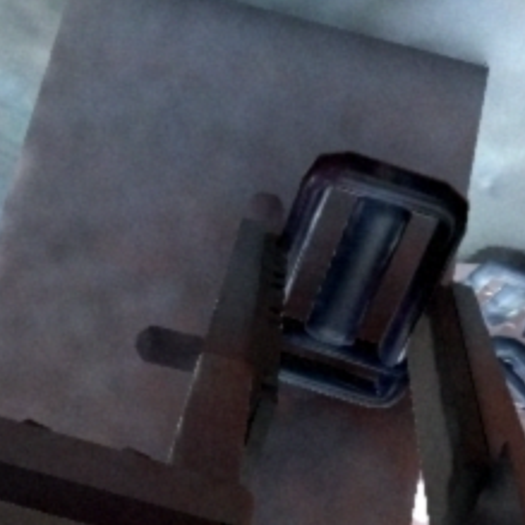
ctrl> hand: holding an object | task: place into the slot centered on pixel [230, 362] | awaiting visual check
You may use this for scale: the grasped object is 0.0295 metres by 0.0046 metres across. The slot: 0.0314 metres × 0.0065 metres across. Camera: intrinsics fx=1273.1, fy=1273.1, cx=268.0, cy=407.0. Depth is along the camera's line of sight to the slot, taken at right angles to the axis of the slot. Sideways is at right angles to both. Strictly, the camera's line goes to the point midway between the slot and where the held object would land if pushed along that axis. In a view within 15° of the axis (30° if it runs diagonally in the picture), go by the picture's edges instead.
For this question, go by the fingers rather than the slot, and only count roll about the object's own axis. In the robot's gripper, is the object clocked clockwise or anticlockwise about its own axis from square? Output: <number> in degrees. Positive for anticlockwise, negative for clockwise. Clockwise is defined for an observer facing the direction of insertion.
-1
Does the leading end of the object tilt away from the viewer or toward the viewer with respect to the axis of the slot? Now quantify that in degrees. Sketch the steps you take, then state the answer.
If it were straight, the object would be seen about 22° from end-on
It's seen about 46° from end-on
Its tail end leans 46 - 22 = 24° away from the viewer, so its leading end points toward the viewer
So: Toward, 24°
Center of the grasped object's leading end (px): (307, 384)
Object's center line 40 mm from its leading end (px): (389, 191)
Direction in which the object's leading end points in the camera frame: [-0.26, 0.65, 0.71]
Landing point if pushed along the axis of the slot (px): (303, 391)
